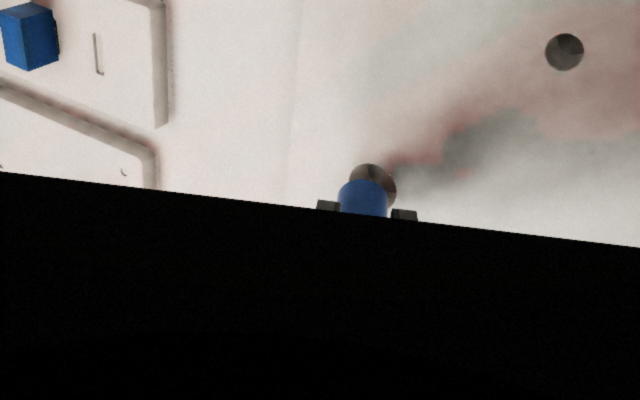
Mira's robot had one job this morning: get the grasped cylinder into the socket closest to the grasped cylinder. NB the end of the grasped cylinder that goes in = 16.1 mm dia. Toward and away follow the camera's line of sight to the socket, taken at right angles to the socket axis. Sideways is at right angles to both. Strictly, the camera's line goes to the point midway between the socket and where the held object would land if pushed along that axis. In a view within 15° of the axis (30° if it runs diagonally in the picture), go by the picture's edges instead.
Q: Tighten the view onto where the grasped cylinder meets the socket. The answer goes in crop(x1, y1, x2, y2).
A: crop(310, 130, 420, 240)
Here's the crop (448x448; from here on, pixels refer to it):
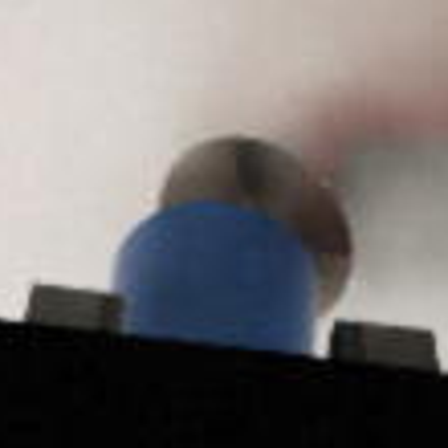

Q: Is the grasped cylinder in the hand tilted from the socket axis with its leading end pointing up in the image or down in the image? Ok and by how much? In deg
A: 24° up

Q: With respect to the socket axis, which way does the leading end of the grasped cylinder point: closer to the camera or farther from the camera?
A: farther

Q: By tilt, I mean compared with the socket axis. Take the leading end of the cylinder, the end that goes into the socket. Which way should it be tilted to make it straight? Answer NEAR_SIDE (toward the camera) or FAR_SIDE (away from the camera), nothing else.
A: NEAR_SIDE

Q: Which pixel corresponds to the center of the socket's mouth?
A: [252, 235]

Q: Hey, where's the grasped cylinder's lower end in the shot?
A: [214, 278]

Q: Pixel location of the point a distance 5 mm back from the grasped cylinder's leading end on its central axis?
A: [211, 320]

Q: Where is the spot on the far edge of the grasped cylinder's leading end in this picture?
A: [157, 341]

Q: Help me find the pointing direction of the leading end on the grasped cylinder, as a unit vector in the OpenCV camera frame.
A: [0.11, -0.64, 0.76]

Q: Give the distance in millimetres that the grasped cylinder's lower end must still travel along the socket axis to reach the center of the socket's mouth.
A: 7 mm

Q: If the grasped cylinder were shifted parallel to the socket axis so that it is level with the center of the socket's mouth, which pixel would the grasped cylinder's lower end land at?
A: [254, 239]
